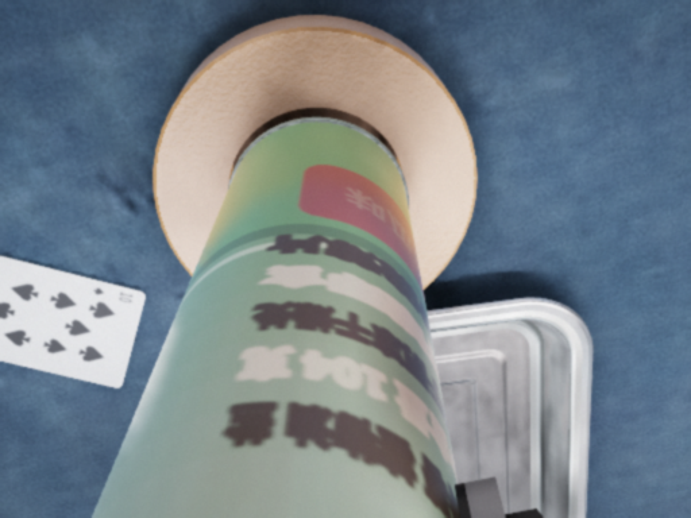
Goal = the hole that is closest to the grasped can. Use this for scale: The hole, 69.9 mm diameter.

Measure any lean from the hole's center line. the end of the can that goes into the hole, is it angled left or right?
right

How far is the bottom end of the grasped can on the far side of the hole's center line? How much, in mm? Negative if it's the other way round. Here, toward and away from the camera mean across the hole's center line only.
-1

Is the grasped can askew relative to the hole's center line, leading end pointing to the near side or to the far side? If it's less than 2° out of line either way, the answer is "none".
none

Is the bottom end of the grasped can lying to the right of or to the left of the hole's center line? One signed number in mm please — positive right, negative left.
0
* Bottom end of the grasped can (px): (318, 205)
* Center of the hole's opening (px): (317, 193)
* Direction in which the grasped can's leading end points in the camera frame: [0.01, -0.45, 0.89]
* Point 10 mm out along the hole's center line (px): (317, 203)
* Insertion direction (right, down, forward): [-0.05, -0.46, 0.89]
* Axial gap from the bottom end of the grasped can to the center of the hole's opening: 14 mm
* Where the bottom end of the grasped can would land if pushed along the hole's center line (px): (317, 191)
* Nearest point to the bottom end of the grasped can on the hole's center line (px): (317, 207)
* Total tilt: 4°
